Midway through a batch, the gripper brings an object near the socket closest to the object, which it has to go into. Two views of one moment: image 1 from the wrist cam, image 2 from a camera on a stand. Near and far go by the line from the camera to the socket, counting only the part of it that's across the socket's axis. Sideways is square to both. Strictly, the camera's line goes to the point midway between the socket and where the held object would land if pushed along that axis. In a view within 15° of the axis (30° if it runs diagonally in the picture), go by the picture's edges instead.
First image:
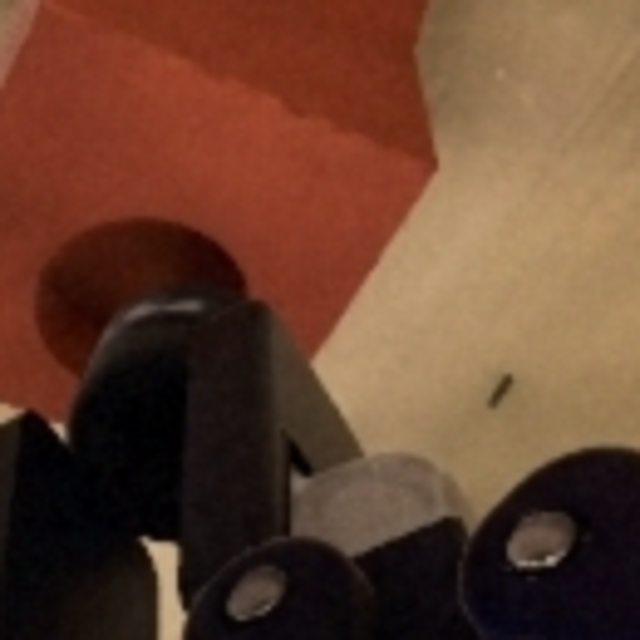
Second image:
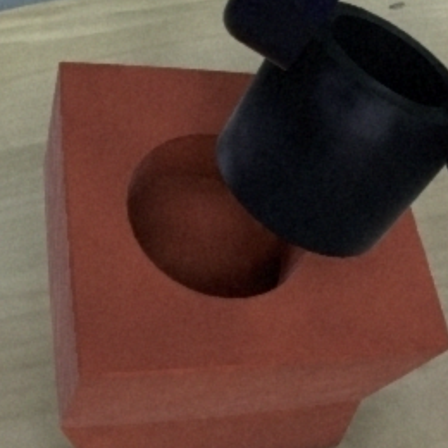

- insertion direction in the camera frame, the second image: [-0.26, 0.49, 0.83]

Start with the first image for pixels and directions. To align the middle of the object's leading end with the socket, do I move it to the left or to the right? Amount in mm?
left, 5.6 mm

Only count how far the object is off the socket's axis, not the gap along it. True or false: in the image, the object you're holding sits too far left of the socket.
False

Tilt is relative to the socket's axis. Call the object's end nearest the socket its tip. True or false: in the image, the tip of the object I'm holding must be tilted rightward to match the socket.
False
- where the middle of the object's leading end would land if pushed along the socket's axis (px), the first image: (195, 296)
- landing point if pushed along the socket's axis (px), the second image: (259, 241)
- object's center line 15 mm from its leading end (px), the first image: (175, 444)
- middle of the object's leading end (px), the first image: (194, 377)

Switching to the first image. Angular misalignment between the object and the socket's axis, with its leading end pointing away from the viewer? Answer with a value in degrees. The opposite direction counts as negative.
14
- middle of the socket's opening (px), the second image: (221, 210)

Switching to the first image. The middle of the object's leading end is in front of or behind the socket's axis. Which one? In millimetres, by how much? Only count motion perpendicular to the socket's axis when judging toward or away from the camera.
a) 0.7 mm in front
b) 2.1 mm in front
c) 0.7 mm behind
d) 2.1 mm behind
b
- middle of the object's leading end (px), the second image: (303, 182)
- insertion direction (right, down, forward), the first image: [0.00, -0.55, 0.83]
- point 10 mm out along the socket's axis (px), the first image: (138, 368)
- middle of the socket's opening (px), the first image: (142, 310)
